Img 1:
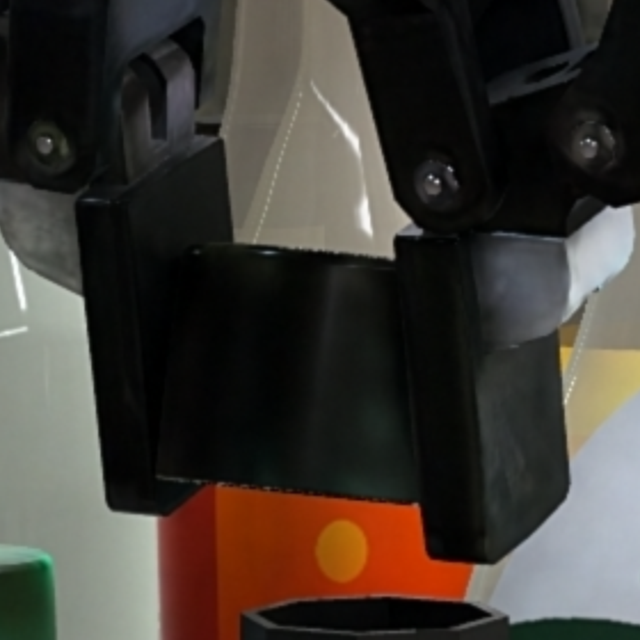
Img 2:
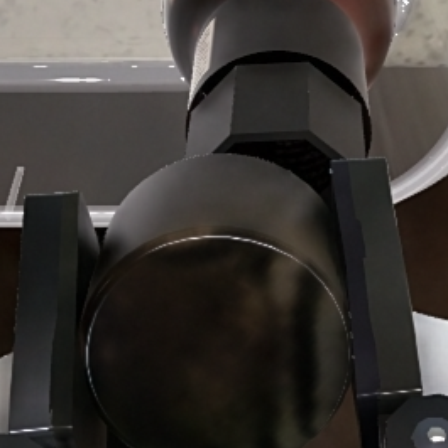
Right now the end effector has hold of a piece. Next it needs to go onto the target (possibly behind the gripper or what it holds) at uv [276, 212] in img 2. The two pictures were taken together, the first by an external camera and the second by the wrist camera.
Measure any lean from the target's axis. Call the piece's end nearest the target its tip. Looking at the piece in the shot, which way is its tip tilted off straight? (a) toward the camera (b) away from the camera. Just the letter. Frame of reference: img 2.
b
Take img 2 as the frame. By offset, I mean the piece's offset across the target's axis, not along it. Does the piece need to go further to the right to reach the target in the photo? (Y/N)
Y
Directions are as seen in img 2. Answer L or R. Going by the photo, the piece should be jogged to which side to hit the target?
R
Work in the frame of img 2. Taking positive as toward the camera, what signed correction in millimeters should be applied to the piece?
+1.6 mm
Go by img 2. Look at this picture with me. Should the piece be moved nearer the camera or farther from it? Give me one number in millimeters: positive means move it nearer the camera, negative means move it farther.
+1.6 mm
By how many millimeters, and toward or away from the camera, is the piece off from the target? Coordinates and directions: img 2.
1.6 mm away from the camera.
